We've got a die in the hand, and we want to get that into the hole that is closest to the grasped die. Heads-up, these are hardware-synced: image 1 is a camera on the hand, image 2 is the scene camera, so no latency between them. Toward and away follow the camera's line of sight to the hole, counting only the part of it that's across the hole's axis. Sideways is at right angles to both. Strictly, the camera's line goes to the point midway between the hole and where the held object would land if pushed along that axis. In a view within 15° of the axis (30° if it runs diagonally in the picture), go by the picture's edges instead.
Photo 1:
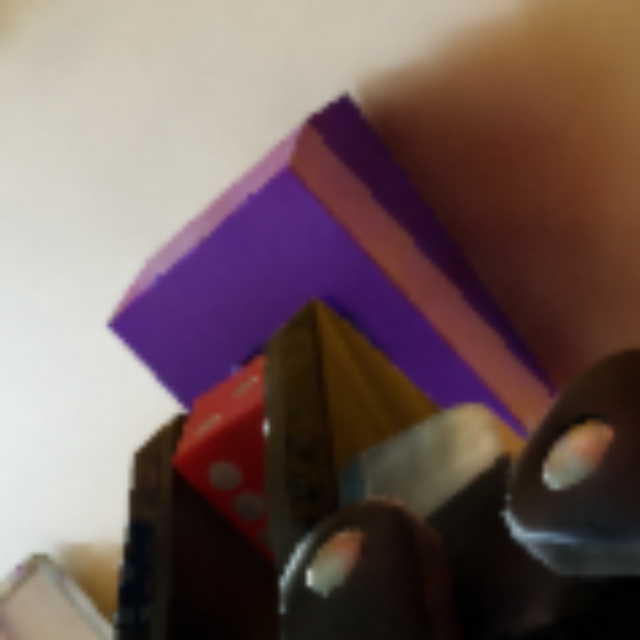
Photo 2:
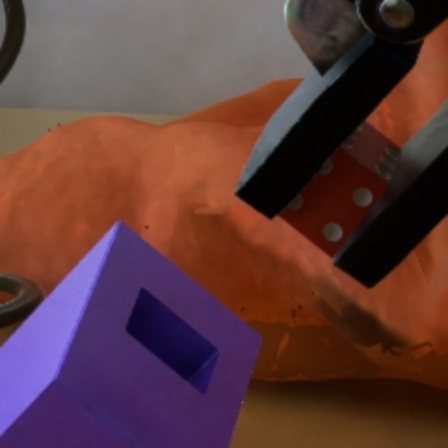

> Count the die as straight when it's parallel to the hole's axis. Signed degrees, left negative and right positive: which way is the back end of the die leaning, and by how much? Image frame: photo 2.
-3°
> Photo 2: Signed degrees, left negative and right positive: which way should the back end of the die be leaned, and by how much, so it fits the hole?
+3°
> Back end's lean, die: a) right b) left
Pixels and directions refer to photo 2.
b
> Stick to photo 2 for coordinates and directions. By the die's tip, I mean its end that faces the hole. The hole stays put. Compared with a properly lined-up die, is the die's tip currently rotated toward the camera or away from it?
The tip is rotated 2° away from the camera.
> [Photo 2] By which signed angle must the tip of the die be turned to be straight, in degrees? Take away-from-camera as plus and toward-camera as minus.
-2°
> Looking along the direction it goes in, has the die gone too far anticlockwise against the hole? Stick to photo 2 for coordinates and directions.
No
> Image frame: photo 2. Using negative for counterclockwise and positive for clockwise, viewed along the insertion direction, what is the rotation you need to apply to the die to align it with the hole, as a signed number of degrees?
-5°
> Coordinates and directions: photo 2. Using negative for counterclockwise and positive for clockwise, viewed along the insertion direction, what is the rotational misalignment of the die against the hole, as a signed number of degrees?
+5°
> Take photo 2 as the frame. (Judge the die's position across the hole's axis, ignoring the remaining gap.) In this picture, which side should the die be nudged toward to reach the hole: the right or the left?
It should be nudged toward the left.
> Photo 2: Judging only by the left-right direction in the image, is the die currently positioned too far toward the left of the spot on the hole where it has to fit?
No
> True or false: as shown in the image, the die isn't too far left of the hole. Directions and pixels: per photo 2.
True
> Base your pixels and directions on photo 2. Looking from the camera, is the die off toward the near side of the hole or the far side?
Far side
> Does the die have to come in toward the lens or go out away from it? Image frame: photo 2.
in
